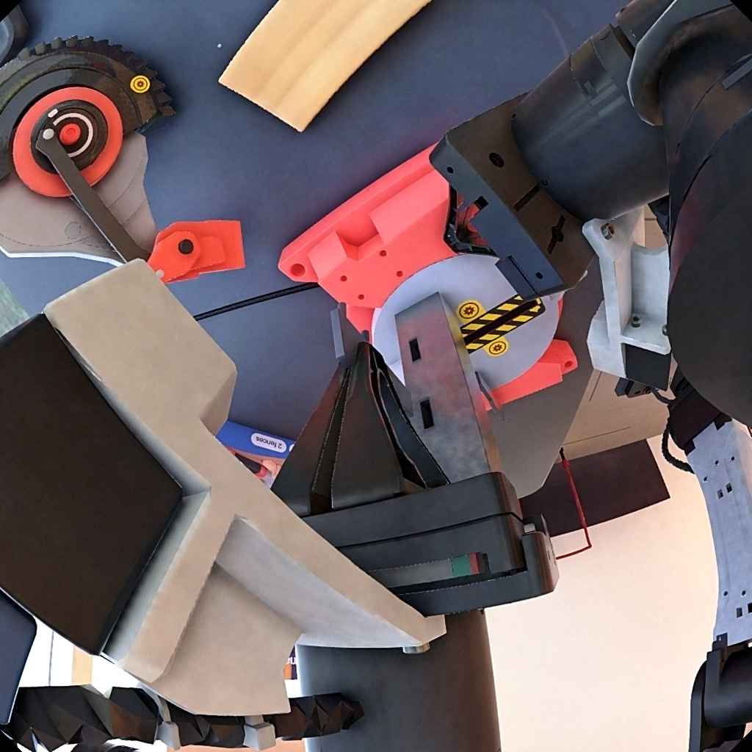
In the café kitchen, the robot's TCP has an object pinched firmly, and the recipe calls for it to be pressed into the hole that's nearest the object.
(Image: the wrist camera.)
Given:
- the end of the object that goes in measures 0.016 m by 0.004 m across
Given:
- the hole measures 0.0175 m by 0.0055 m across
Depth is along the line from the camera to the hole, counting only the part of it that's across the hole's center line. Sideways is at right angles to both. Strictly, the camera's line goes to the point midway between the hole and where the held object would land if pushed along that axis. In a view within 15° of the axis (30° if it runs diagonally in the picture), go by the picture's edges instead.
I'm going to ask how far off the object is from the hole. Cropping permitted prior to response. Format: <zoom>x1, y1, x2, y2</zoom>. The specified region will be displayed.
<zoom>360, 370, 460, 470</zoom>
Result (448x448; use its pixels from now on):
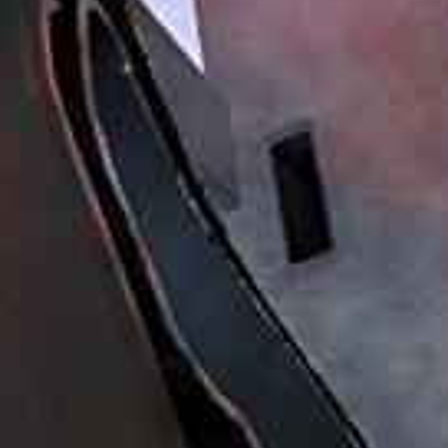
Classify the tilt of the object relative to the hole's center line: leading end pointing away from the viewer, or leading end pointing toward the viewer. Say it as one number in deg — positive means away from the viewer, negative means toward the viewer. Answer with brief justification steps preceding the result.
If it were straight, the object would be seen about 43° from end-on
It's seen about 39° from end-on
Its back end leans 43 - 39 = 4° toward the viewer, so its leading end points away from the viewer
Answer: 4
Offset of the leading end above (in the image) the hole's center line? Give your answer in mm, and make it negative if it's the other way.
-3.3
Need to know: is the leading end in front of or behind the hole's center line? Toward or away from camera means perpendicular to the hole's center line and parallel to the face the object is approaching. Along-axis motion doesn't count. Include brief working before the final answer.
Leading end at [221, 160], hole at [300, 195]
Gap along the axis ≈ 11.6 mm
Pushed straight in, it lands at [270, 206]
Its miss has a component of 14.4 px away from the viewer
Scale that way ≈ 6.47 px/mm
Offset = 14.4 / 6.47 = 2.2 mm
Answer: Behind
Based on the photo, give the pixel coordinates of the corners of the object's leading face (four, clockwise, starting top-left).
[197, 112], [228, 100], [245, 211], [213, 223]
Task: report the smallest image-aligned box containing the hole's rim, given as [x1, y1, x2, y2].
[269, 127, 332, 267]
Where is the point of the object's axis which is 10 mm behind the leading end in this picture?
[181, 117]
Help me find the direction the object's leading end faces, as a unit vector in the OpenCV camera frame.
[0.49, 0.53, 0.69]
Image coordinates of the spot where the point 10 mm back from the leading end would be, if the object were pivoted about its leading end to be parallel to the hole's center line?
[175, 117]
